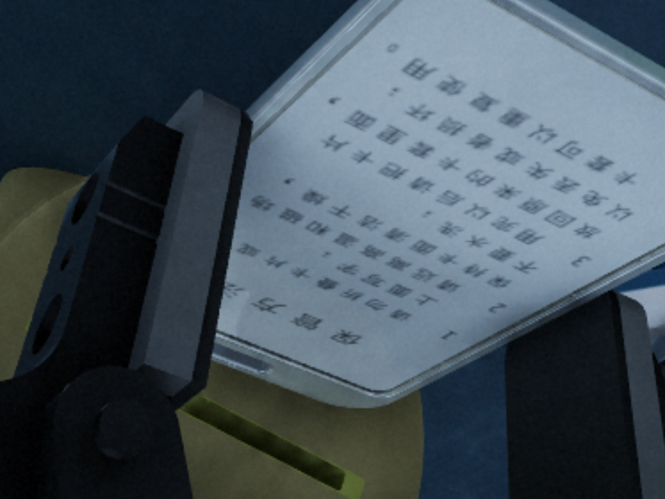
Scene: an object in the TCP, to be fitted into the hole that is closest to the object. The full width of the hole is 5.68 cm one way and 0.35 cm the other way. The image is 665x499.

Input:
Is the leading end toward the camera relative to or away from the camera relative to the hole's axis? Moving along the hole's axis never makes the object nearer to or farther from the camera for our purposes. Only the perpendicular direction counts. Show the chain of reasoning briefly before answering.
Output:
Leading end at (221,356), hole at (203,409)
Gap along the axis ≈ 7.7 mm
Pushed straight in, it lands at (203,365)
Its miss has a component of 16.0 px away from the camera
Scale that way ≈ 5.58 px/mm
Offset = 16.0 / 5.58 = 2.9 mm
So: Away
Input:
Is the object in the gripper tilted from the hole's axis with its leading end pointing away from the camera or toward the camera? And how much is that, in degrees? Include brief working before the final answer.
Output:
Leading end at (221,356)
50 mm back along its center line: (397,234)
If it were straight, that would be at (380,281)
The difference has a component of 37.0 px away from the camera
At about 6.24 px/mm, that's 37.0 / 6.24 = 5.9 mm
Its rear end leans asin(5.9 / 50) = 7° that way, so its leading end points toward the camera
So: Toward, 7°
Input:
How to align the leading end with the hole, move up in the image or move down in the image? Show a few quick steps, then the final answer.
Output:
Leading end at (221,356), hole at (203,409)
Gap along the axis ≈ 7.7 mm
Pushed straight in, it lands at (203,365)
Its miss has a component of 40.4 px up in the image
Scale that way ≈ 6.12 px/mm
Offset = 40.4 / 6.12 = 6.6 mm
So: Down
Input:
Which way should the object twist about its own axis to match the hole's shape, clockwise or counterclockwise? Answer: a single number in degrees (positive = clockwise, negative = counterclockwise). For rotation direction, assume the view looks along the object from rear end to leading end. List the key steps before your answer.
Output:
Across its leading end, its midline runs from (92,307) to (339,401)
Matched to the hole, that would run from (98,290) to (336,418)
So it's rolled about 8° counterclockwise
So: 8
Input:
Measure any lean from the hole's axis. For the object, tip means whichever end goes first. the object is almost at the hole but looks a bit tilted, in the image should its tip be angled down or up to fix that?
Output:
its tip should be angled up.
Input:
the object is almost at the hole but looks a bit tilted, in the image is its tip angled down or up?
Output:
its tip is angled down.
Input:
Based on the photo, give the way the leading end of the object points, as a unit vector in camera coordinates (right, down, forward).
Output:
[-0.54, 0.50, 0.68]
